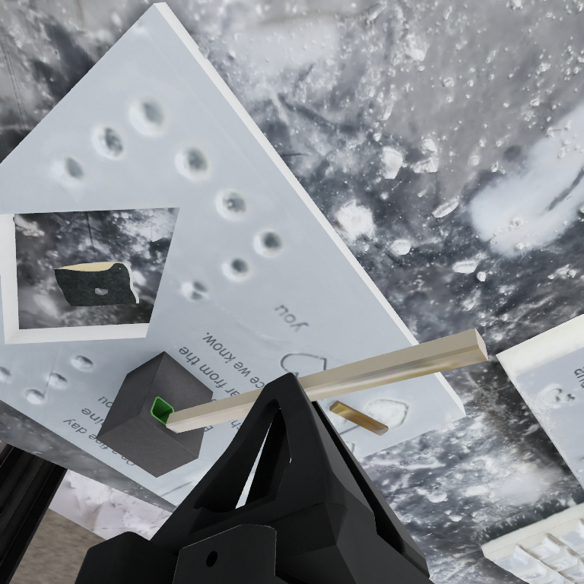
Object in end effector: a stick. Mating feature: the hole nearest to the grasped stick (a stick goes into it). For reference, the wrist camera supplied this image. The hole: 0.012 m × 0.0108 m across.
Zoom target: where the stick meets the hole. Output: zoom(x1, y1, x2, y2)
zoom(130, 370, 240, 480)
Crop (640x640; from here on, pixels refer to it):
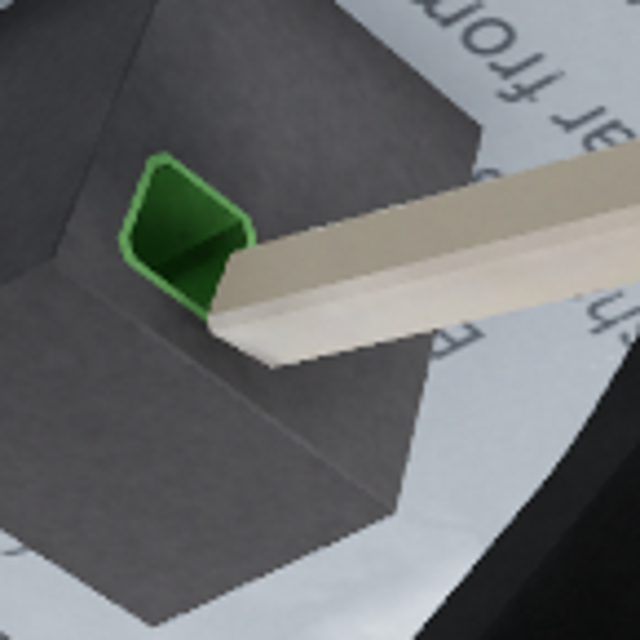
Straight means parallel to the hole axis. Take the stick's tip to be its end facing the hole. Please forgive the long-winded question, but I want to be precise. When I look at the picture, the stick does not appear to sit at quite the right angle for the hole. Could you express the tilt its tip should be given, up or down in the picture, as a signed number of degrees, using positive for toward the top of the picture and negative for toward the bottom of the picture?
-8.2°
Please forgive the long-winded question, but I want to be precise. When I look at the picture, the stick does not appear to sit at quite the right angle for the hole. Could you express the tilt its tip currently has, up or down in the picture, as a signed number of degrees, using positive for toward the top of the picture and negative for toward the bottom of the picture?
+8.2°
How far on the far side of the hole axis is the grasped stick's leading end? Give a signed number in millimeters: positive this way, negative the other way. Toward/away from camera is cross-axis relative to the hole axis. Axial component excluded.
-1
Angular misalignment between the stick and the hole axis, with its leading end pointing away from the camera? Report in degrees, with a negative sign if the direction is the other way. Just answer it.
11.6
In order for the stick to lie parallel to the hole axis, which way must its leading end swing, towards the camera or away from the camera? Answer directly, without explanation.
towards
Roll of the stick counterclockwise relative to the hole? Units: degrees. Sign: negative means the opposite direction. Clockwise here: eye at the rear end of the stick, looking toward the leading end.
5.7
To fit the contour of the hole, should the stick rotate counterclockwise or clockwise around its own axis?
clockwise
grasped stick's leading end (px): [257, 307]
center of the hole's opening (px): [189, 238]
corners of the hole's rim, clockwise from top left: [159, 155], [251, 227], [221, 322], [123, 250]
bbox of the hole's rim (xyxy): [123, 155, 251, 322]
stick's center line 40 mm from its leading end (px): [564, 228]
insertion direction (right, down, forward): [-0.81, 0.48, 0.33]
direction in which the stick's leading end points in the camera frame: [-0.78, 0.33, 0.53]
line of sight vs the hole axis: 47.6 degrees
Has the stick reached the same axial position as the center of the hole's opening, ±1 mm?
no
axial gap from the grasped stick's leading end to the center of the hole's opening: 4 mm
